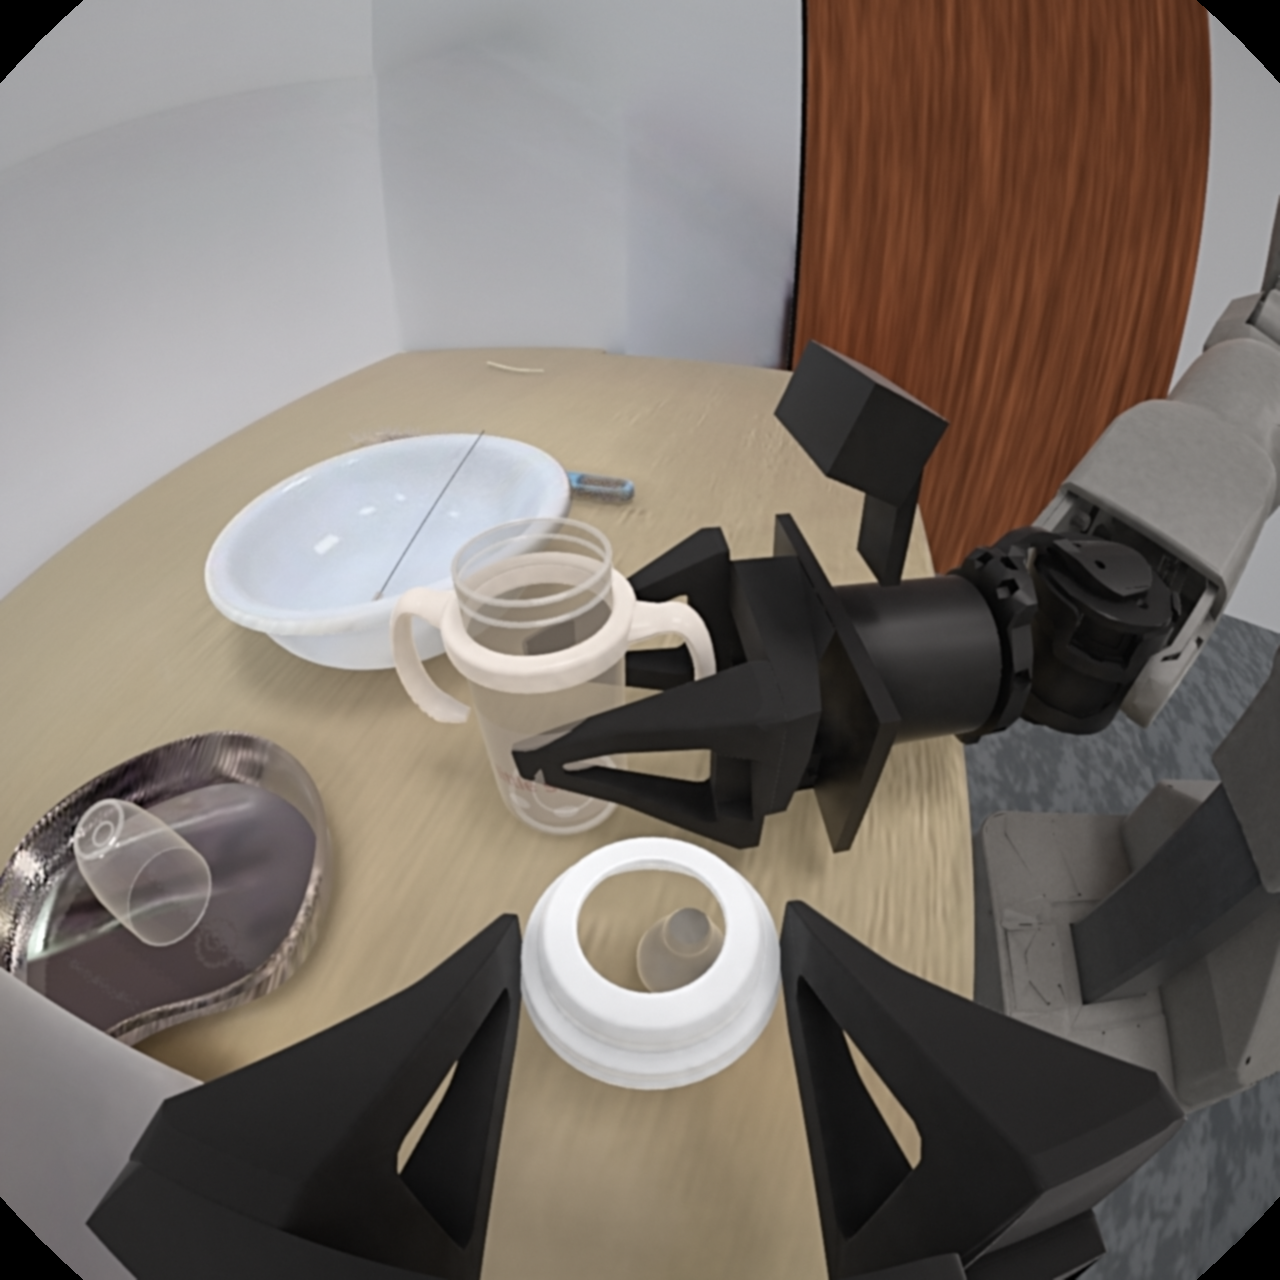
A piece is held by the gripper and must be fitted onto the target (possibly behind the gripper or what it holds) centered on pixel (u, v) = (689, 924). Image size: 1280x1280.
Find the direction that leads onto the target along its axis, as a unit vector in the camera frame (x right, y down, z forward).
[0.00, 0.76, 0.65]
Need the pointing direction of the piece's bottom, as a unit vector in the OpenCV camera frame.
[0.00, 0.77, 0.64]
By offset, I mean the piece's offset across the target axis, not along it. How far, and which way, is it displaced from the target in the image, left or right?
7.1 mm left
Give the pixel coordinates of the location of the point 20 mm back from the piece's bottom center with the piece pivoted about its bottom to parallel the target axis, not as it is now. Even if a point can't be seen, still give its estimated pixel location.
[652, 932]
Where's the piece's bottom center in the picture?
[650, 966]
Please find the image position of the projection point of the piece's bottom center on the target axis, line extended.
[694, 897]
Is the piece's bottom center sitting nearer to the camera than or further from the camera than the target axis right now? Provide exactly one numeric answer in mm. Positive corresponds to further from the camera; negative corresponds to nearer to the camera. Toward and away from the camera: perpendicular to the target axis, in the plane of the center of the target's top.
-17.1
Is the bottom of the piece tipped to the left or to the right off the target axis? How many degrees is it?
0 degrees
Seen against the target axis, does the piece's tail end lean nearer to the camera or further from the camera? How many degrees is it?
Further, 1 degree
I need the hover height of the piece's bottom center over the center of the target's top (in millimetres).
16.1 mm
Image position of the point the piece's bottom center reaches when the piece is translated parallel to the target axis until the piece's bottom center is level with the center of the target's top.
[649, 987]
